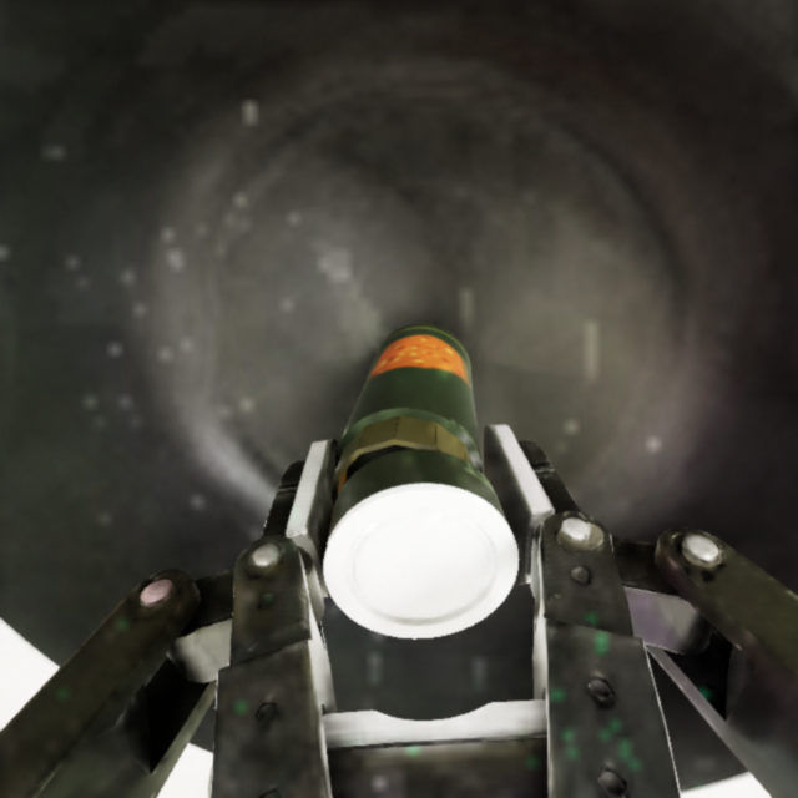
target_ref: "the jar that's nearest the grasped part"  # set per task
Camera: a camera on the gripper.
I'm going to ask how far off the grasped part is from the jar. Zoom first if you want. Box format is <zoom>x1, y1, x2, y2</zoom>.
<zoom>240, 330, 520, 610</zoom>
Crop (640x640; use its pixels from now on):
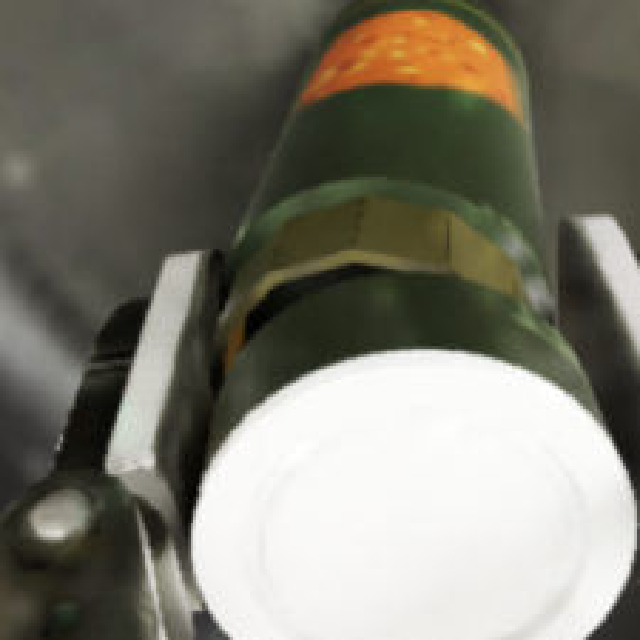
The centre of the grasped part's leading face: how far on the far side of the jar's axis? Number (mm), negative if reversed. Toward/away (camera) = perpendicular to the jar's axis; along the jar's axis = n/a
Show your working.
Leading end at (404,443), jar at (373,395)
Gap along the axis ≈ 4.3 mm
Pushed straight on, it lands at (407,414)
Its miss has a component of 13.4 px farther from the camera
Scale that way ≈ 7.24 px/mm
Offset = 13.4 / 7.24 = 1.9 mm
So: 1.9
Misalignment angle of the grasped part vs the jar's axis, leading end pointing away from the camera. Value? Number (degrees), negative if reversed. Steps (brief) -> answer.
If it were straight, the grasped part would be seen about 44° from end-on
It's seen about 39° from end-on
Its rear end leans 44 - 39 = 5° closer to the camera, so its leading end points farther from the camera
So: 5
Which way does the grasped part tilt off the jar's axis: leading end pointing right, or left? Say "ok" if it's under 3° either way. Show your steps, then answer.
Leading end at (404,443)
10 mm back along its center line: (411,512)
If it were straight, that would be at (396,519)
The difference has a component of 14.3 px right
At about 10.7 px/mm, that's 14.3 / 10.7 = 1.3 mm
Its rear end leans asin(1.3 / 10) = 7° that way, so its leading end points left
So: Left
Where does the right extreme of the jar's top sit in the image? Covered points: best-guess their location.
(544,420)
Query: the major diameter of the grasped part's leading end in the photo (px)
384
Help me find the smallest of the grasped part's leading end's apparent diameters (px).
316
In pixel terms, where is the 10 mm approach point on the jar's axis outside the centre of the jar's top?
(362,464)
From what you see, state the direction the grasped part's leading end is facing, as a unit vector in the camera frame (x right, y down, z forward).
[-0.03, -0.37, 0.93]
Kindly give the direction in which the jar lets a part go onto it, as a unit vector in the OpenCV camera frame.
[0.11, -0.45, 0.89]
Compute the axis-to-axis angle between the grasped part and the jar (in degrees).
10
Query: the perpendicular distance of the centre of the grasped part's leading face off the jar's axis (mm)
4.3
